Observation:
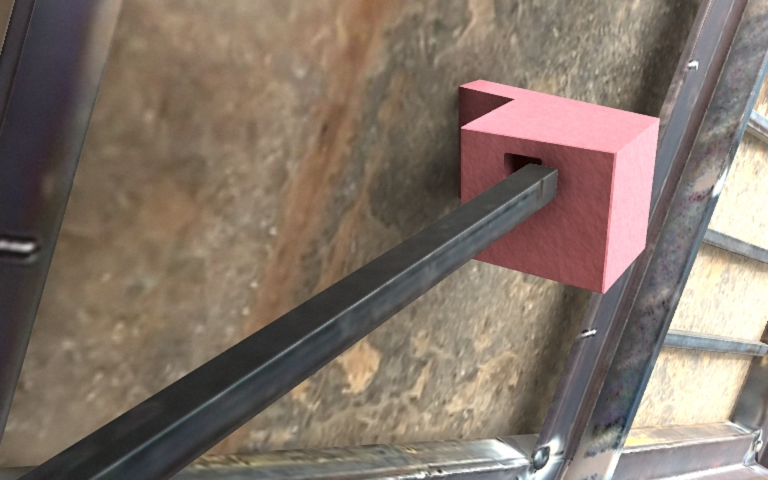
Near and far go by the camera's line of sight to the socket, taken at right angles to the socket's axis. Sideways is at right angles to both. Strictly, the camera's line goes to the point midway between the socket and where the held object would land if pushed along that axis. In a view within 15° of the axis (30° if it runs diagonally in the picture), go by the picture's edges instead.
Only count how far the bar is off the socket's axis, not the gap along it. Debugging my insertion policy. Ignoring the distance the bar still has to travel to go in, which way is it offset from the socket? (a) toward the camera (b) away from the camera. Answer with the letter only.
a
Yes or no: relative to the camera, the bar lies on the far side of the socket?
No
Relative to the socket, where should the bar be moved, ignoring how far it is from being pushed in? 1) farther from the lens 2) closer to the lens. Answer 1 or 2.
1
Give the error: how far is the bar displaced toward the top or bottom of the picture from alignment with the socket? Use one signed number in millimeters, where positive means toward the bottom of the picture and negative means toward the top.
+5.7 mm
